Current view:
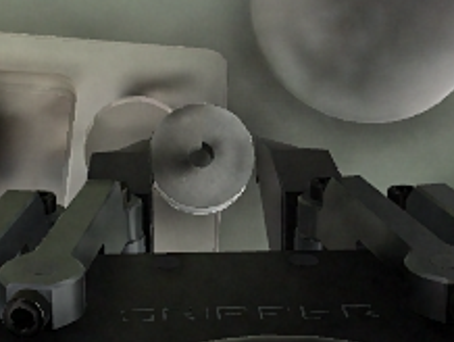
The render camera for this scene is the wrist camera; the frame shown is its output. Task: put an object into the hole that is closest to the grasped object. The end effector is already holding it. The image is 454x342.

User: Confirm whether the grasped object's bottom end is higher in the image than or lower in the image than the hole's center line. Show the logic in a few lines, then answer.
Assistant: Leading end at (199, 162), hole at (135, 147)
Gap along the axis ≈ 8.0 mm
Pushed straight in, it lands at (197, 168)
Its miss has a component of 21.1 px down in the image
Scale that way ≈ 3.82 px/mm
Offset = 21.1 / 3.82 = 5.5 mm
Final answer: Lower
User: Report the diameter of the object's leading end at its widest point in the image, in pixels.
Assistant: 103 px
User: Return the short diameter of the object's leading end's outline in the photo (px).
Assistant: 100 px
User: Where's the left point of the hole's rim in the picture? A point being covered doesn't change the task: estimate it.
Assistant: (82, 147)
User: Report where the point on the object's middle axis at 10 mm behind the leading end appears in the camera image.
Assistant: (201, 155)
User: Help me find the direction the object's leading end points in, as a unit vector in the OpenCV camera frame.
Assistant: [0.00, 0.30, 0.95]
